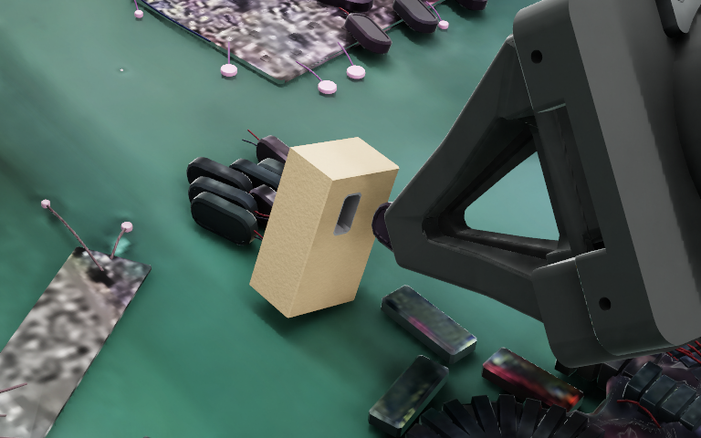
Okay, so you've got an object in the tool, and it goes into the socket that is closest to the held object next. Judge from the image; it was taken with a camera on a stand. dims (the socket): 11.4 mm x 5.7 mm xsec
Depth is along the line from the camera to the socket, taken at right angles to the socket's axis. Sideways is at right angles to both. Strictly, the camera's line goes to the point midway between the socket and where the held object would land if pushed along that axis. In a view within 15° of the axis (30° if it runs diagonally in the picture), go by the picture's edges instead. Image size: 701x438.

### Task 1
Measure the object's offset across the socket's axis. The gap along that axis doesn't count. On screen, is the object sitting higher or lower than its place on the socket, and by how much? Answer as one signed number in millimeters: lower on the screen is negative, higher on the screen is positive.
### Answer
+5 mm
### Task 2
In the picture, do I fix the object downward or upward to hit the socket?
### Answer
Fix it downward in the picture.
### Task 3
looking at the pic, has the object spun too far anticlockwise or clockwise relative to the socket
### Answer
clockwise
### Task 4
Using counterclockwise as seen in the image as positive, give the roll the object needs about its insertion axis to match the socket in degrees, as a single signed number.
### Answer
8
